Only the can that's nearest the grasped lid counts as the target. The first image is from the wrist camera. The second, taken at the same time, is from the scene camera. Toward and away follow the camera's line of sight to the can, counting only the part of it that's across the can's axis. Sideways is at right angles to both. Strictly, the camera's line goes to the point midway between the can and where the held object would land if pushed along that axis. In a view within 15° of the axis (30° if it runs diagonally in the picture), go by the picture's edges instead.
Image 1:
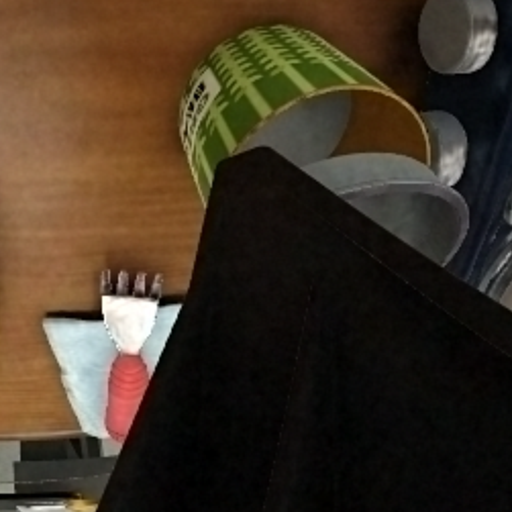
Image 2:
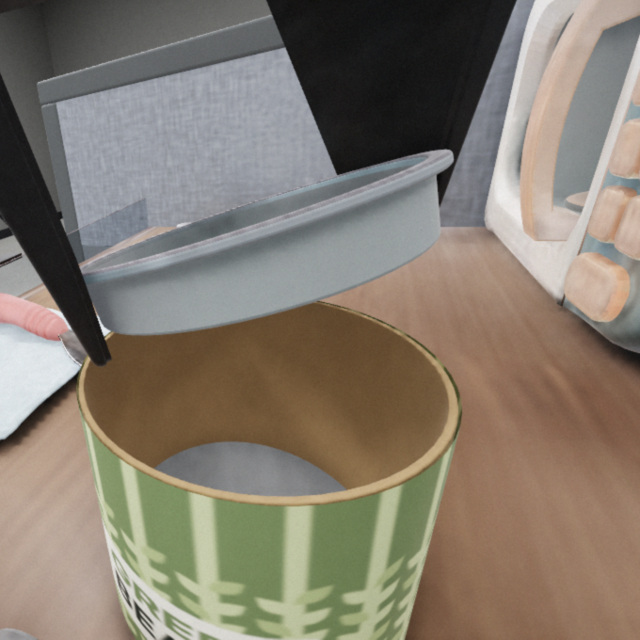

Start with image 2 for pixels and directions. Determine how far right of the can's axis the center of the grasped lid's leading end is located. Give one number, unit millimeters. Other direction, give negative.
1
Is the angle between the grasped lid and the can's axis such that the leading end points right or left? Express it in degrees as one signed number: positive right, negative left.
14
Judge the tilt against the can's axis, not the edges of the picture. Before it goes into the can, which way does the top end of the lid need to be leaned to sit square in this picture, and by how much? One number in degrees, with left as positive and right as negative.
-14°
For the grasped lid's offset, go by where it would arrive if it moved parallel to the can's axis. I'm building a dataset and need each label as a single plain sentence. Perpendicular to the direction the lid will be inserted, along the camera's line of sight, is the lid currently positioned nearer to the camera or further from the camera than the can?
It is positioned further from the camera.
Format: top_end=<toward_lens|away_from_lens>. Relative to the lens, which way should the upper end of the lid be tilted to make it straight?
top_end=toward_lens
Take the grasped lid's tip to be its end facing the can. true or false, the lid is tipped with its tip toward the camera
true
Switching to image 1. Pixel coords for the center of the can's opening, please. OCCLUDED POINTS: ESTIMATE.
[330, 195]
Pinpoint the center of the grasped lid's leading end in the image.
[325, 238]
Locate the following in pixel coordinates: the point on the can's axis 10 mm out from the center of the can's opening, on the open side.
[347, 218]
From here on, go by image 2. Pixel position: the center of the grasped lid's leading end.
[246, 272]
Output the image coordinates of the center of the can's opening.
[242, 358]
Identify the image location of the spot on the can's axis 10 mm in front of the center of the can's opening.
[242, 310]
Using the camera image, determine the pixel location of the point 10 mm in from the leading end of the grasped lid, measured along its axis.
[232, 221]
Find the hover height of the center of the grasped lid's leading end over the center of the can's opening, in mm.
14 mm
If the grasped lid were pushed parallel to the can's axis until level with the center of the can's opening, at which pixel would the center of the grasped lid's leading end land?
[247, 338]
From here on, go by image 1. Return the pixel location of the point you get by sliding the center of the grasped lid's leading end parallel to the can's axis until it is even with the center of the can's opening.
[302, 204]
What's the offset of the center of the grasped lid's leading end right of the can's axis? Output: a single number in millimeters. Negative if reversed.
-7
